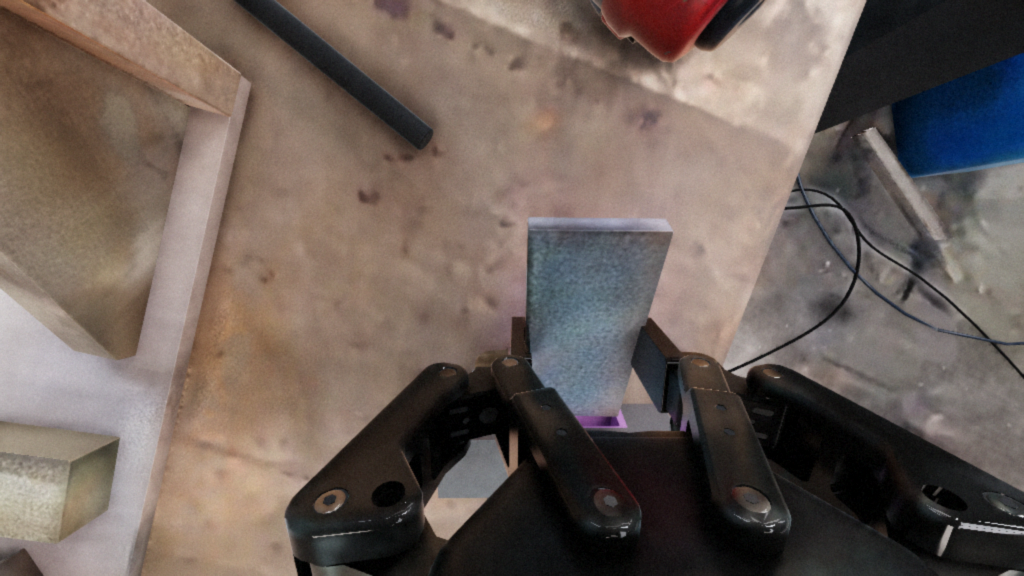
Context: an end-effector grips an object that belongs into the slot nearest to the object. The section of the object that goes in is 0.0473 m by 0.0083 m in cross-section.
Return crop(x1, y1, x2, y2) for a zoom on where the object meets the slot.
crop(340, 156, 760, 576)
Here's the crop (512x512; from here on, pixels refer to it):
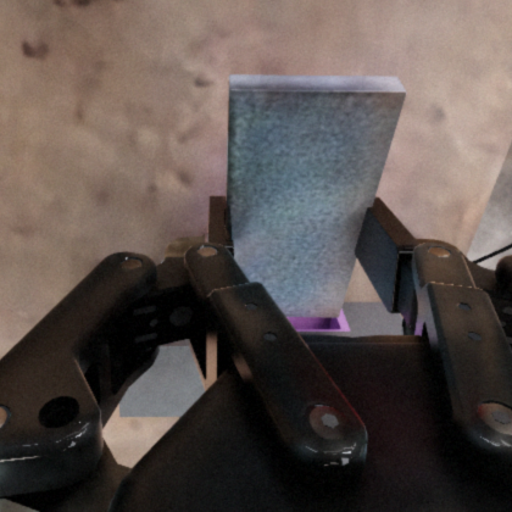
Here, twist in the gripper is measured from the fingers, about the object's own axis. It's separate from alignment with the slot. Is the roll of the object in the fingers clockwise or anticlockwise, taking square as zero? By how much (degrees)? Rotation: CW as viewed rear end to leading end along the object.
0°
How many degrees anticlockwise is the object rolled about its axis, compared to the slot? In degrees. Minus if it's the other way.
-2
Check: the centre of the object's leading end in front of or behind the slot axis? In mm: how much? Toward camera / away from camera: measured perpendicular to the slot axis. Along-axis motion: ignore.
0.2 mm in front
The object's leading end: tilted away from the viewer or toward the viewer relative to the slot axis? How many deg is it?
13° away
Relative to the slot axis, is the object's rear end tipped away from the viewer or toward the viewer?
Toward
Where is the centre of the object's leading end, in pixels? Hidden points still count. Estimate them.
(280, 309)
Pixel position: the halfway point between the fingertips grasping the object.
(291, 219)
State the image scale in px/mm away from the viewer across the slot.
1.8
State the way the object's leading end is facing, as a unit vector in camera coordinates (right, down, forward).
[0.00, 0.76, 0.65]
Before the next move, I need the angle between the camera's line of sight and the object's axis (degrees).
33
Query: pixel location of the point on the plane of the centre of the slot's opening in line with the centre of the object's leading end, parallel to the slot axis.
(278, 319)
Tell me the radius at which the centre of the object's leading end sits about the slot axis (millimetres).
0.3
